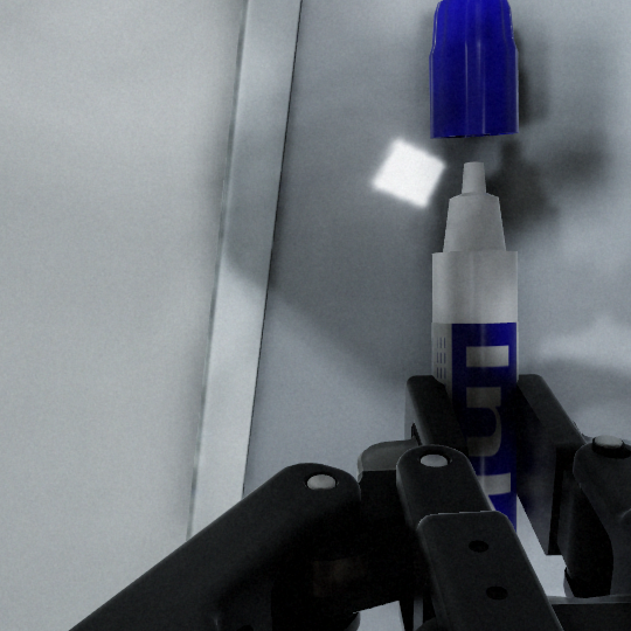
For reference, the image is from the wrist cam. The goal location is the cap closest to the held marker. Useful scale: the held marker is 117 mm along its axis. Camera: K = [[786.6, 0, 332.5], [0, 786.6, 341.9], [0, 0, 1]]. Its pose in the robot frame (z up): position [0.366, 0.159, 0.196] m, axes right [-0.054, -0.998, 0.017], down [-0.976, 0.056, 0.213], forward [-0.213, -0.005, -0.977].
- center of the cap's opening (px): (474, 135)
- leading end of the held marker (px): (473, 163)
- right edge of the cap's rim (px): (510, 133)
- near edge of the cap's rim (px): (474, 134)
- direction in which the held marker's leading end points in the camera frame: [-0.01, -1.00, -0.06]
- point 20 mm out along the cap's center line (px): (475, 230)
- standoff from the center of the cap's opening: 5.7 mm
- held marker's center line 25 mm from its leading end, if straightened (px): (475, 283)
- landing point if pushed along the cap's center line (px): (473, 134)
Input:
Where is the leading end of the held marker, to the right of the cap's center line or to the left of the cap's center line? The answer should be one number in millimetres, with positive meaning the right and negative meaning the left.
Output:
-0.2
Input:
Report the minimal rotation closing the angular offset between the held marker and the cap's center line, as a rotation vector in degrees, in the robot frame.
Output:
[0, -9, 2]
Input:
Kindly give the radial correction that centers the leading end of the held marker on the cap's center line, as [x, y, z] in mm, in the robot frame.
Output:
[0.0, -1.1, -4.8]
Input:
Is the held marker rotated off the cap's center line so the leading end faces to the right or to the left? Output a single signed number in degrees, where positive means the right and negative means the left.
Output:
+1
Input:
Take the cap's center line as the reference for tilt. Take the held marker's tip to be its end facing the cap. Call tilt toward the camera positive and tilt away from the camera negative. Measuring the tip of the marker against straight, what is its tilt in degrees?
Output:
-9°
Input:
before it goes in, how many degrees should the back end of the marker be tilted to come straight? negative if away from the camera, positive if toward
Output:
-9°
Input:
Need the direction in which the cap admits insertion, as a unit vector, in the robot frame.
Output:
[1.00, 0.00, 0.00]
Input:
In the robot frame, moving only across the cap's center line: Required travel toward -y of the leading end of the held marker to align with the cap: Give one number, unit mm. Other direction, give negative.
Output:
+1.1
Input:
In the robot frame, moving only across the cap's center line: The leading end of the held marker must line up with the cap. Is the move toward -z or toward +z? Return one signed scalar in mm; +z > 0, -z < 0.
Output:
-4.8
